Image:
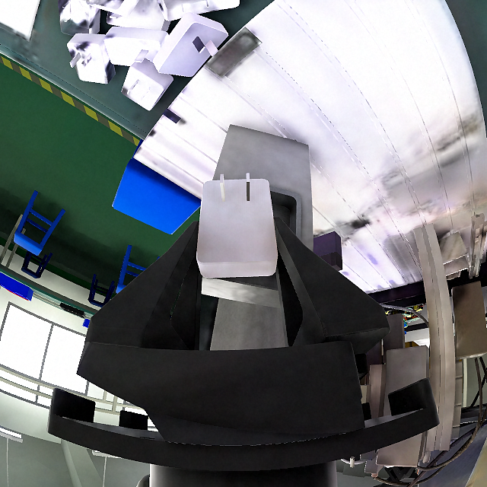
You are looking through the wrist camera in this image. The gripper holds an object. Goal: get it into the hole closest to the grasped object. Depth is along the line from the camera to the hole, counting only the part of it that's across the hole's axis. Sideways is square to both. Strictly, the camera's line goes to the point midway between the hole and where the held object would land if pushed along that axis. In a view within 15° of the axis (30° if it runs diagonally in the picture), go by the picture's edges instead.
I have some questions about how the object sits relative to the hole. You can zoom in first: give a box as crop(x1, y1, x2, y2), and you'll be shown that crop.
crop(120, 150, 340, 370)
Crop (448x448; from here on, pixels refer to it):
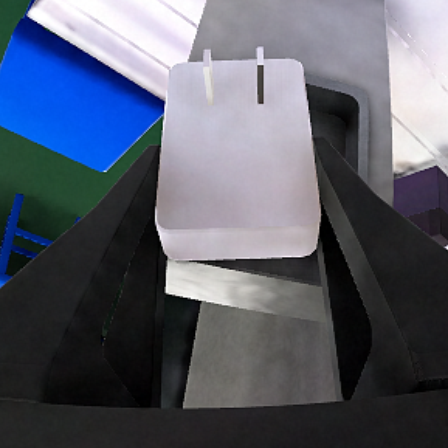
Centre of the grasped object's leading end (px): (238, 167)
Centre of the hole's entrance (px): (295, 151)
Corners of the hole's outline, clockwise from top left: (242, 68), (359, 97), (355, 251), (212, 222)
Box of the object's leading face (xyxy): [162, 91, 318, 261]
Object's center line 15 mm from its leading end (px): (236, 131)
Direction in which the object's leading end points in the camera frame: [0.02, 0.53, 0.85]
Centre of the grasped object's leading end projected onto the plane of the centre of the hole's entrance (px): (232, 185)
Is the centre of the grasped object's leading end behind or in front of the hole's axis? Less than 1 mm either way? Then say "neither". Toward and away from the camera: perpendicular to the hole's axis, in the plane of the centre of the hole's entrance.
In front
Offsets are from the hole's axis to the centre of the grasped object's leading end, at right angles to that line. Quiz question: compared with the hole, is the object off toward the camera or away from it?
Toward it
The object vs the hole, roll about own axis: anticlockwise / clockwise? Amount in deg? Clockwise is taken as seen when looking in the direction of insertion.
Anticlockwise, 9 degrees
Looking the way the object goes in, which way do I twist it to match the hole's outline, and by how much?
Clockwise, 9°
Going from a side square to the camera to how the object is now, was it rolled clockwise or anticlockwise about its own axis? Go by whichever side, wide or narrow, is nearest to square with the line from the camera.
Clockwise
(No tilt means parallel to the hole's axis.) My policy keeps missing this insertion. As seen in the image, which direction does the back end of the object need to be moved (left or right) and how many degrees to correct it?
Right, 13 degrees
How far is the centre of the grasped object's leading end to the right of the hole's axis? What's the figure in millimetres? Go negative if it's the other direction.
-13.0
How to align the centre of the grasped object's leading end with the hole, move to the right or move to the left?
Right
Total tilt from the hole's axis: 13 degrees
